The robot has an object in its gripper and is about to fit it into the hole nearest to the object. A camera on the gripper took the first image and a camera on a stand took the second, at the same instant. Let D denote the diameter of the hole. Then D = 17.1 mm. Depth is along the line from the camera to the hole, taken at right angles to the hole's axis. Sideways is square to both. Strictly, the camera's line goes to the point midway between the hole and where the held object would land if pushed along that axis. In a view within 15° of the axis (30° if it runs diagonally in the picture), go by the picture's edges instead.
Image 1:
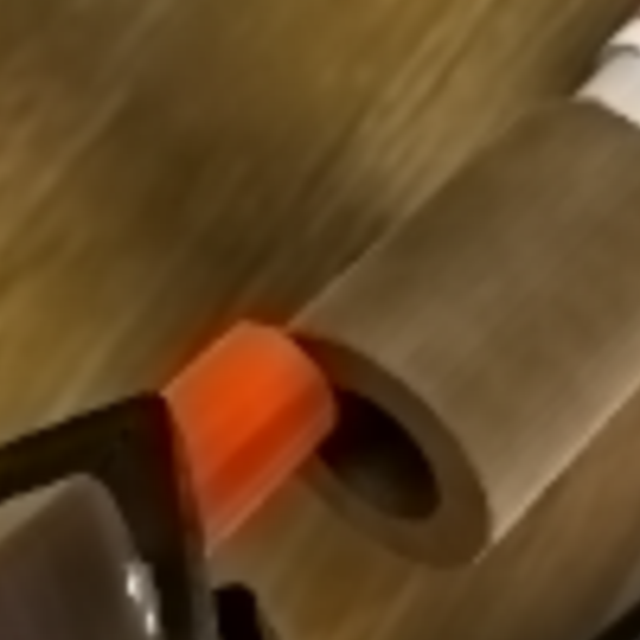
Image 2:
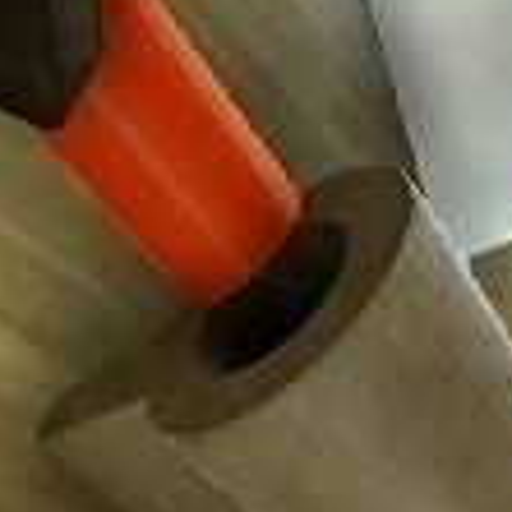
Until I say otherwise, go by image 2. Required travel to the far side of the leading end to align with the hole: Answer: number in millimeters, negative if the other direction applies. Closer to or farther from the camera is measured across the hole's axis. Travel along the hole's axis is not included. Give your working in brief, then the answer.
Image 2: leading end at (243, 249), hole at (267, 296)
Image 1: leading end at (283, 378), hole at (370, 454)
Let g be the gap along the axis, d the offset away from image 2's camera, and s the offset to the right in image 2
s ≈ 1.0 mm
In image 2 it looks 4.5 mm out along the axis: 0.92 g + 0.38 d = 4.5
In image 1 it looks -11.4 mm across the axis (right is positive): -0.98 d - 0.19 s = -11.4
Solving: g = 0.2 mm, d = 11.4 mm
Answer: -11.4
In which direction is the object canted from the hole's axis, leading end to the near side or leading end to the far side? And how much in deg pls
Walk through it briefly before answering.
Leading end at (243, 249)
10 mm back along its center line: (166, 157)
If it were straight, that would be at (166, 157)
The difference has a component of 0.1 px to the far side
At about 3.13 px/mm, that's 0.1 / 3.13 = 0.0 mm
Its rear end leans asin(0.0 / 10) = 0° that way
Answer: 0°
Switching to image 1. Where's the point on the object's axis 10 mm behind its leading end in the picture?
(216, 440)
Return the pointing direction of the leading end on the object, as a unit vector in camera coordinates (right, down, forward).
[0.64, -0.64, 0.42]
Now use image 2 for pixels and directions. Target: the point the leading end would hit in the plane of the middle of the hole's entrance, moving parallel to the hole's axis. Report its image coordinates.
(244, 250)
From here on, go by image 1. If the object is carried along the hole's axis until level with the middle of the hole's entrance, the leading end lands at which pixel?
(284, 377)
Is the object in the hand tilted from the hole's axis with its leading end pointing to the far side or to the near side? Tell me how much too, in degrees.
0°
